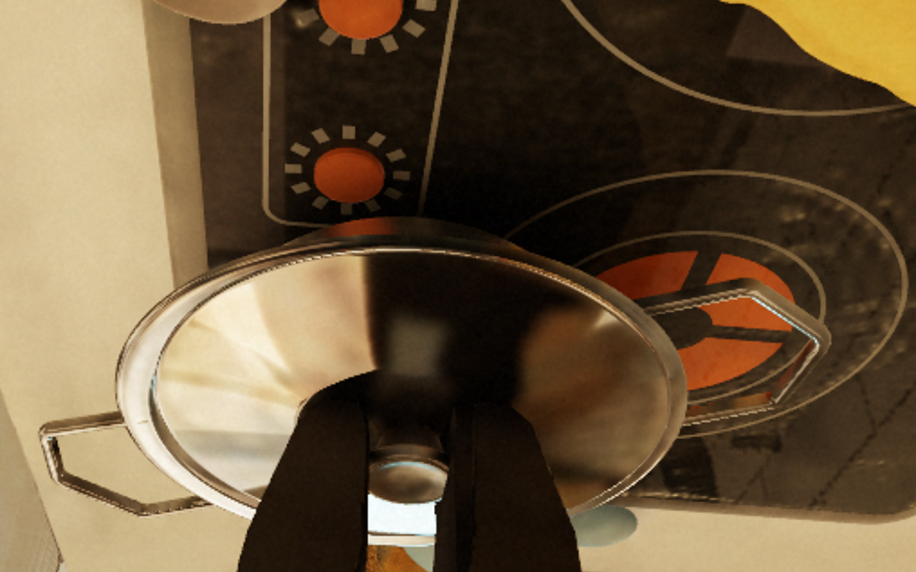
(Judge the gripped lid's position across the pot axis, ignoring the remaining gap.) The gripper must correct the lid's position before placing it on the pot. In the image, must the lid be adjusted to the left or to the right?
To the left

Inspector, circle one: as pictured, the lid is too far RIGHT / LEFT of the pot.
Right

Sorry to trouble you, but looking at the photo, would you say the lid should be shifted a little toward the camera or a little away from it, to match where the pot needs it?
away
